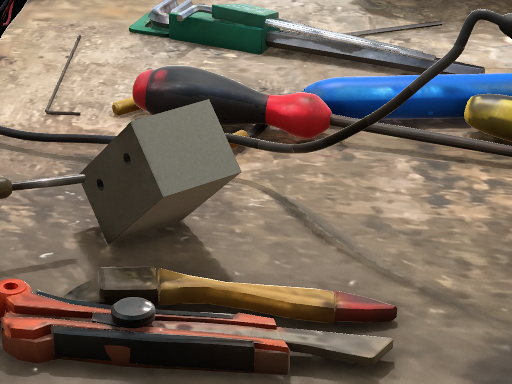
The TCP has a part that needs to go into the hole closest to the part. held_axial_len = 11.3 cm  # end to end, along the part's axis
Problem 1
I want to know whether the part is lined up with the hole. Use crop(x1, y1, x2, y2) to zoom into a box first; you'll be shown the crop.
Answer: crop(20, 110, 130, 220)
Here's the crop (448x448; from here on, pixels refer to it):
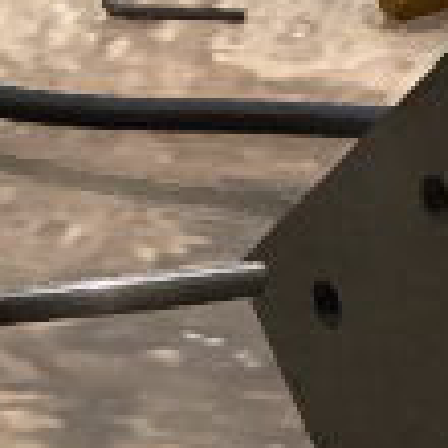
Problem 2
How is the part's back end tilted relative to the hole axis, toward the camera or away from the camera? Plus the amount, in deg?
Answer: away, 10°
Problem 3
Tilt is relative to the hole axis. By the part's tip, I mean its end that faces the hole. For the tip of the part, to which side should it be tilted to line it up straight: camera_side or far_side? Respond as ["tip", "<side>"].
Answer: ["tip", "far_side"]
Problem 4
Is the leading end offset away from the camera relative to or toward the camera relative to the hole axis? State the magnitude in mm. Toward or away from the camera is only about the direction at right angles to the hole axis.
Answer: toward, 1.6 mm
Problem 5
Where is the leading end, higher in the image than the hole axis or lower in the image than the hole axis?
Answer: higher
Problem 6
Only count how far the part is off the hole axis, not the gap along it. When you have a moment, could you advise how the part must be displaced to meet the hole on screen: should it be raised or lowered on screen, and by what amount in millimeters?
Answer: Lowered, 5.2 mm
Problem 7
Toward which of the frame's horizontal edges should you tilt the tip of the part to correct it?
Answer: Toward the top edge
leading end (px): (266, 277)
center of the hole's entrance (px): (326, 303)
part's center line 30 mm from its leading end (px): (25, 306)
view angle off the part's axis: 74°
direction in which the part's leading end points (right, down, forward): [0.91, -0.12, 0.39]
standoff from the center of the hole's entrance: 7.7 mm
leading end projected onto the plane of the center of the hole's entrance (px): (320, 261)
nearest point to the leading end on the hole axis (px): (273, 320)
